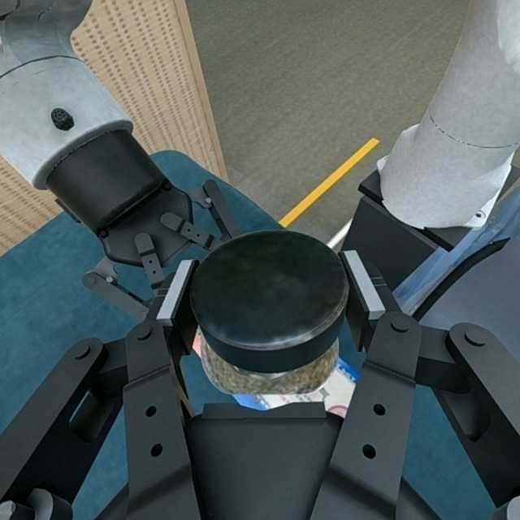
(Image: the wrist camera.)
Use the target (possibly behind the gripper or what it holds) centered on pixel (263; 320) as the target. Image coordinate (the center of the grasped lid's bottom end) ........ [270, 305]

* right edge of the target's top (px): [319, 319]
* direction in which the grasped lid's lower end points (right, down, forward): [0.11, 0.73, 0.67]
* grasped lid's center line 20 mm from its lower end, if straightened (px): [269, 290]
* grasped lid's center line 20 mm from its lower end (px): [266, 275]

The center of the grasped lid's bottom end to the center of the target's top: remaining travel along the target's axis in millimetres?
Can't tell exactly from nearly end-on: about 19 to 35 mm. A look from the side would help.

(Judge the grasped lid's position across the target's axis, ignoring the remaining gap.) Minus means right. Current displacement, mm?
-5 mm

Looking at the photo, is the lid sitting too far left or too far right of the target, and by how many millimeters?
Too far right, 5 mm

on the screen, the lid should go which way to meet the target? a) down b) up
a

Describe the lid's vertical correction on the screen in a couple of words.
Move it down
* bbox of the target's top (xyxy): [209, 271, 318, 379]
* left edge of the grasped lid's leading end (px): [202, 309]

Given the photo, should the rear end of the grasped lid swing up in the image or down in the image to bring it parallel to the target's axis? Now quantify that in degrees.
down, 21 degrees
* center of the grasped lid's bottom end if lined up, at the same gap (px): [261, 308]
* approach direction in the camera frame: [0.07, 0.45, 0.89]
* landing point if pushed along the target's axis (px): [272, 318]
